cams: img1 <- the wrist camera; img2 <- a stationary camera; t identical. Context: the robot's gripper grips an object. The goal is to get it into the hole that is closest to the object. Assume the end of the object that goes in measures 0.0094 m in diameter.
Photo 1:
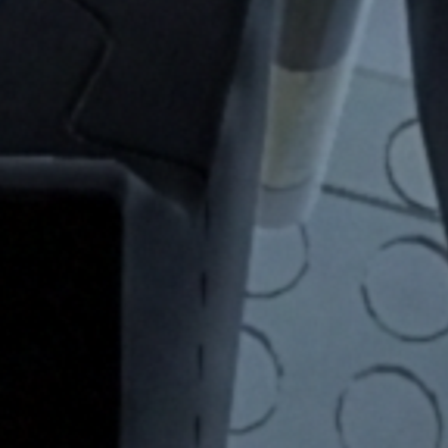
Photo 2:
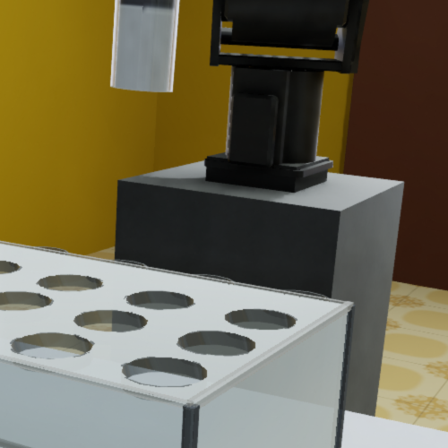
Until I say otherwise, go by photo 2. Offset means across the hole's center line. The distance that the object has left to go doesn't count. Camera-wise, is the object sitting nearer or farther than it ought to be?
farther

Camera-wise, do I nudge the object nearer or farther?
nearer

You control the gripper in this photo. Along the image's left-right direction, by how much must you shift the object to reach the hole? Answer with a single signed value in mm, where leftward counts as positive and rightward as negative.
+3.2 mm

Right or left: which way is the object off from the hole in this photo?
It's off to the right.
